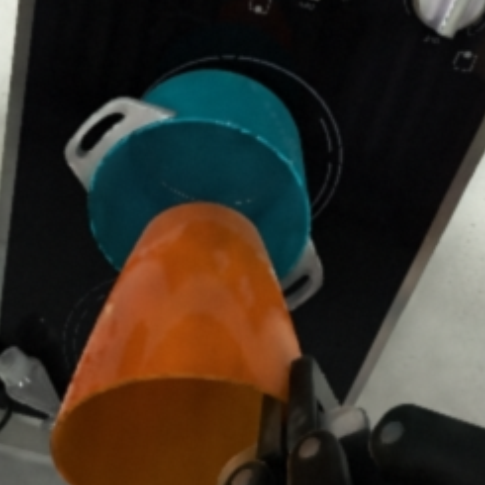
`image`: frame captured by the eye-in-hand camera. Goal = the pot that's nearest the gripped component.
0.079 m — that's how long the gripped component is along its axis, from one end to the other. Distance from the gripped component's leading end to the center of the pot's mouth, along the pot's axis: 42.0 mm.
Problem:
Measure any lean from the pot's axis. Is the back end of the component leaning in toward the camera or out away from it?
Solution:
away
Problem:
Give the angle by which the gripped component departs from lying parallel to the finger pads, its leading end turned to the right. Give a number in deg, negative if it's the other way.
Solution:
+8
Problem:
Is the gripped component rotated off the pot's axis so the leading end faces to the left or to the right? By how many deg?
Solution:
Left, 6°
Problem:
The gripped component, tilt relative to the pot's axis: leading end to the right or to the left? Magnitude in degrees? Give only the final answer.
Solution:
Left, 6°
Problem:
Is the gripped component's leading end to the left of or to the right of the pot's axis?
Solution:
Right
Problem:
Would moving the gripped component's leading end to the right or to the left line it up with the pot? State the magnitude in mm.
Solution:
Left, 5 mm
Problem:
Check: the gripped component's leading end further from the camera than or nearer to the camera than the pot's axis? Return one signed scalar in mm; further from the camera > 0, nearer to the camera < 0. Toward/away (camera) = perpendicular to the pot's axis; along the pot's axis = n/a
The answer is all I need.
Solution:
-19
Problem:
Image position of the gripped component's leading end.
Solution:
[201, 247]
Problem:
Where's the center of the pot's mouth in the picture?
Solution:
[197, 218]
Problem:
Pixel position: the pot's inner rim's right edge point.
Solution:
[304, 241]
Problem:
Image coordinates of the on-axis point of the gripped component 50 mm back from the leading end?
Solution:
[193, 362]
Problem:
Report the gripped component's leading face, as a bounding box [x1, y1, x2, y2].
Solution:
[141, 200, 262, 288]
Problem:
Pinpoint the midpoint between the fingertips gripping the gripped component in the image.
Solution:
[304, 393]
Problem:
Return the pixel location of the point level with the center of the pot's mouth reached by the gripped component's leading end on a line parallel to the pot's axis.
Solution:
[213, 189]
